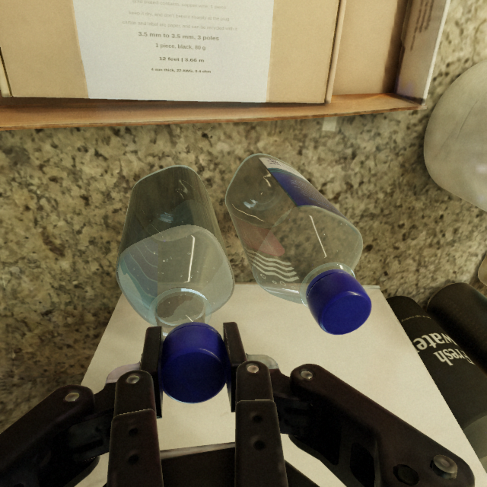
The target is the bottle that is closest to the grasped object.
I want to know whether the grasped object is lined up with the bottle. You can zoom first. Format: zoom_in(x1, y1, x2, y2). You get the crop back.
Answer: zoom_in(100, 290, 240, 430)
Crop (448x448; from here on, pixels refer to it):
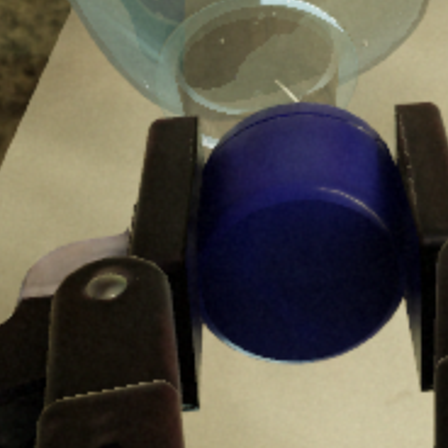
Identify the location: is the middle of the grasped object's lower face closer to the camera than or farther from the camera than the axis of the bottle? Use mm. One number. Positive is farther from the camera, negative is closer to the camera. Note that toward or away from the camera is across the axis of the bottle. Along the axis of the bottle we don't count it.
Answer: 0.2
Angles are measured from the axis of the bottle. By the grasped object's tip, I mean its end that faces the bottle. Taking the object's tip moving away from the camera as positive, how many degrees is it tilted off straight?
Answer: 10°
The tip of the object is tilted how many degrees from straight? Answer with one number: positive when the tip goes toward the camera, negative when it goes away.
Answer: -10°
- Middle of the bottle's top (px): [263, 157]
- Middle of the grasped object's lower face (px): [299, 183]
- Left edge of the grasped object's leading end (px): [200, 193]
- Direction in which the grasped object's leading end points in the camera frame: [-0.14, -0.33, 0.93]
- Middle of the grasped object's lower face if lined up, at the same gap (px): [265, 186]
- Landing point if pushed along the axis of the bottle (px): [296, 153]
